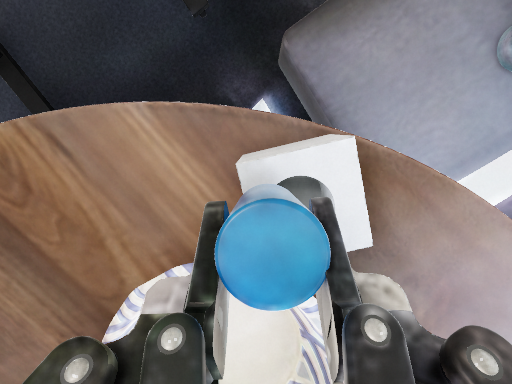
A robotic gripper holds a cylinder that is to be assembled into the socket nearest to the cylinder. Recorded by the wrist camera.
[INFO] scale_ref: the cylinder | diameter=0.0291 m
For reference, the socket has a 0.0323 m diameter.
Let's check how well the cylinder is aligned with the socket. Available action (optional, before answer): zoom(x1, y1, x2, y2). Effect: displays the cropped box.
zoom(120, 90, 350, 320)
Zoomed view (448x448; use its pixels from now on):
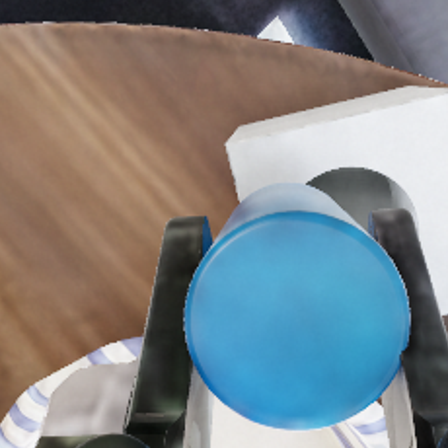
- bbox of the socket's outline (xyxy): [282, 166, 418, 298]
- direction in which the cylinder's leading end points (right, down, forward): [0.02, -0.09, 1.00]
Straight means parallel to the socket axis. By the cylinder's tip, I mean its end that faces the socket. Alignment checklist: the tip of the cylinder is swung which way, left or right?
left
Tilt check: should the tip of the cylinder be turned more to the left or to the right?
right
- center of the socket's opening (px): [350, 233]
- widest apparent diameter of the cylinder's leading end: 127 px
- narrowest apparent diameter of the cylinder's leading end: 124 px
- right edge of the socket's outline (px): [417, 217]
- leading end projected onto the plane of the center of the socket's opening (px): [287, 238]
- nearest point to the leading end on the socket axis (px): [352, 239]
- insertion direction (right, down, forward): [0.02, -0.20, 0.98]
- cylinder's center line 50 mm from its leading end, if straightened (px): [292, 340]
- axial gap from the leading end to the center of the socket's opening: 5.0 mm
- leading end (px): [287, 244]
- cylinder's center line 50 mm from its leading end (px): [294, 303]
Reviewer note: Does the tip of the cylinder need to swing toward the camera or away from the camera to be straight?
The tip needs to swing 6° toward the camera.
